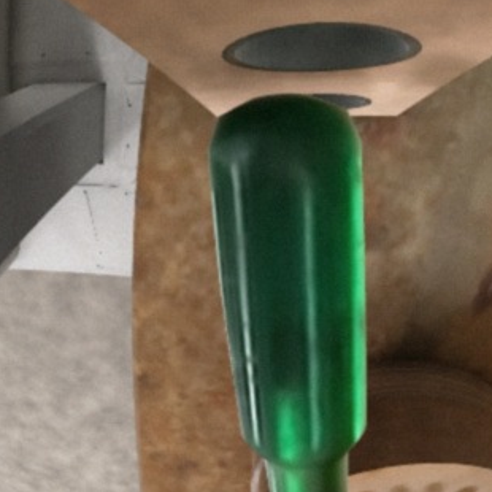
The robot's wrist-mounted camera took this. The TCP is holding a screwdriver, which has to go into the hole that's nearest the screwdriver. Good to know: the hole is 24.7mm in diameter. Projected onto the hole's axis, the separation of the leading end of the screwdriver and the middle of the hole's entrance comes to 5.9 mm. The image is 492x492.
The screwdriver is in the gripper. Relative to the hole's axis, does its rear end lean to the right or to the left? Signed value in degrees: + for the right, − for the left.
0
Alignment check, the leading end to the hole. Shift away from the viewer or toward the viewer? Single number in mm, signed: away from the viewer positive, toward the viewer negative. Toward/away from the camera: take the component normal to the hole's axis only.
-5
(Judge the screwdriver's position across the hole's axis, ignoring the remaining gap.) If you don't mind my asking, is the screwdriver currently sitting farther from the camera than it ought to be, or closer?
farther
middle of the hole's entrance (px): (321, 51)
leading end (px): (281, 96)
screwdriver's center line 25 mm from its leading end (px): (290, 248)
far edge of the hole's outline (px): (319, 69)
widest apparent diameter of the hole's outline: 174 px
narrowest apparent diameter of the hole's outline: 43 px
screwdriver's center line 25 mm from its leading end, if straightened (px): (289, 249)
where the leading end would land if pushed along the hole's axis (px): (279, 61)
